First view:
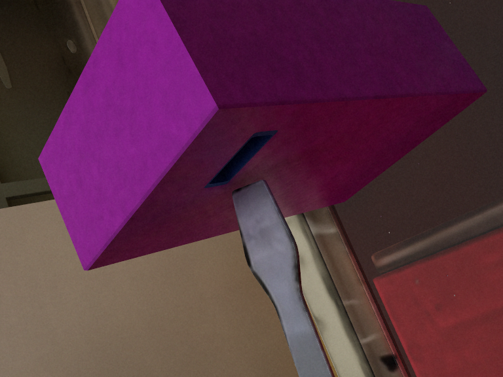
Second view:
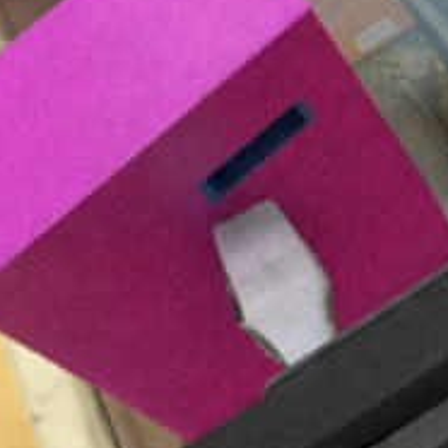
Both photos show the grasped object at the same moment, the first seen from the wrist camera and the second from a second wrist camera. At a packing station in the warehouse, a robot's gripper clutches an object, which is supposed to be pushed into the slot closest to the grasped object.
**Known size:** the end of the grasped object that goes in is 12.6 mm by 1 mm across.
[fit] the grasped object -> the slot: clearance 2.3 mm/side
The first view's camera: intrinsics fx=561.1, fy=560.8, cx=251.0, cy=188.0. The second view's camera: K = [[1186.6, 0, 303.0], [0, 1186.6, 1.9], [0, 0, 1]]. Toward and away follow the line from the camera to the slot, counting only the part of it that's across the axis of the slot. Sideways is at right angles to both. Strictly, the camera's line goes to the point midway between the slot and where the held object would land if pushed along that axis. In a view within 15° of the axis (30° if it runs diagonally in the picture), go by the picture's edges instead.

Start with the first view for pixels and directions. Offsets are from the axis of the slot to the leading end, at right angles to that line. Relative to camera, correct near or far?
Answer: Near
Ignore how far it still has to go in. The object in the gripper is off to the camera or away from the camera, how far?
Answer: Away from the camera, 9.9 mm.
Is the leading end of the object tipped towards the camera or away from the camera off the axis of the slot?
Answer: towards
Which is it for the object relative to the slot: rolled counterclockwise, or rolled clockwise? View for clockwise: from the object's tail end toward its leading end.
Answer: clockwise
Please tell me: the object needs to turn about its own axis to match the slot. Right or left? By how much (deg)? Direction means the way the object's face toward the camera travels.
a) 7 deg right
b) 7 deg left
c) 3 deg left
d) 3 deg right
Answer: b
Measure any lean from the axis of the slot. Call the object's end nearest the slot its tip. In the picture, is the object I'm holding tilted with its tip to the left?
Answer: No
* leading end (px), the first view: (246, 183)
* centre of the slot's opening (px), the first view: (239, 160)
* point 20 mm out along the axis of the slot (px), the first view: (286, 247)
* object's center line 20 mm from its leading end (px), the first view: (278, 270)
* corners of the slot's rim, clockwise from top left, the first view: (252, 136), (273, 134), (228, 180), (208, 184)
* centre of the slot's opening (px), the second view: (256, 151)
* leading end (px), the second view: (239, 210)
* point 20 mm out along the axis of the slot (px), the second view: (332, 244)
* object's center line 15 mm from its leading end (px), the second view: (279, 288)
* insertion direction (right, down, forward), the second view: [-0.54, -0.56, 0.63]
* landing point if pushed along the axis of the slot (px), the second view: (234, 202)
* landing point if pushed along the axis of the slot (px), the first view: (242, 176)
